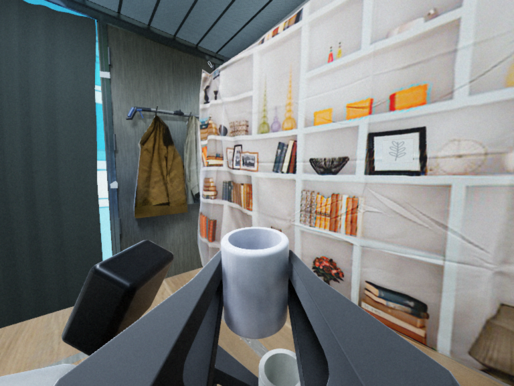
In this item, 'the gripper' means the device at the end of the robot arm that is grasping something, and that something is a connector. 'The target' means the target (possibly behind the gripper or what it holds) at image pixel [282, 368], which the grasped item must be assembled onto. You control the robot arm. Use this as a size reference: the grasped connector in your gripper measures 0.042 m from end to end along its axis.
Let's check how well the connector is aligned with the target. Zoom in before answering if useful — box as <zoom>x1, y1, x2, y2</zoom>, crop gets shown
<zoom>110, 116, 380, 386</zoom>
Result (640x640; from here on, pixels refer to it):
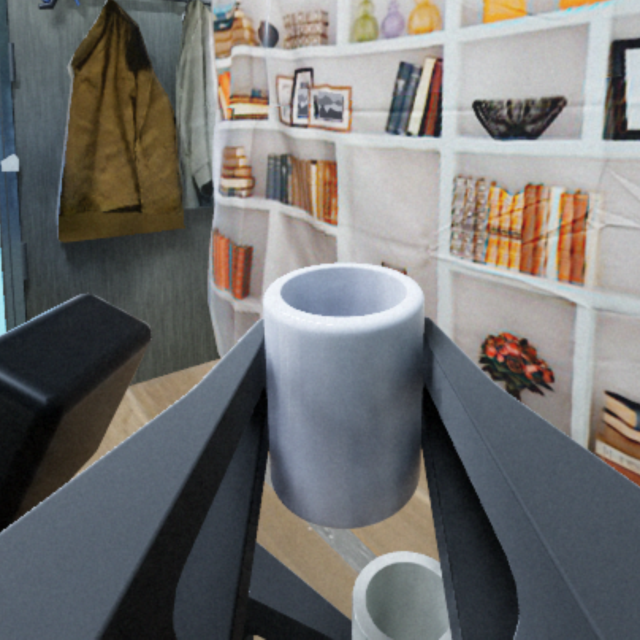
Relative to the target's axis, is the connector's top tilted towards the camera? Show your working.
If it were straight, the connector would be seen about 55° from end-on
It's seen about 49° from end-on
Its top leans 55 - 49 = 6° towards the camera, so its leading end points away from the camera
Answer: yes
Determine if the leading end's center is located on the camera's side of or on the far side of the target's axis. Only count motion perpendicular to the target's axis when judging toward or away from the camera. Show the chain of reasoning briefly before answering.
Leading end at (345, 466), target at (409, 598)
Gap along the axis ≈ 29.9 mm
Pushed straight on, it lands at (346, 590)
Its miss has a component of 5.4 px away from the camera
Scale that way ≈ 4.08 px/mm
Offset = 5.4 / 4.08 = 1.3 mm
Answer: far side
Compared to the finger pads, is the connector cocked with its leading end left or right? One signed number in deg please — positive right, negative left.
0
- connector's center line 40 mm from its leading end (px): (344, 298)
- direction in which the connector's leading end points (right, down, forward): [0.01, 0.98, 0.18]
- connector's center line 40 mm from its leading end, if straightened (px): (344, 291)
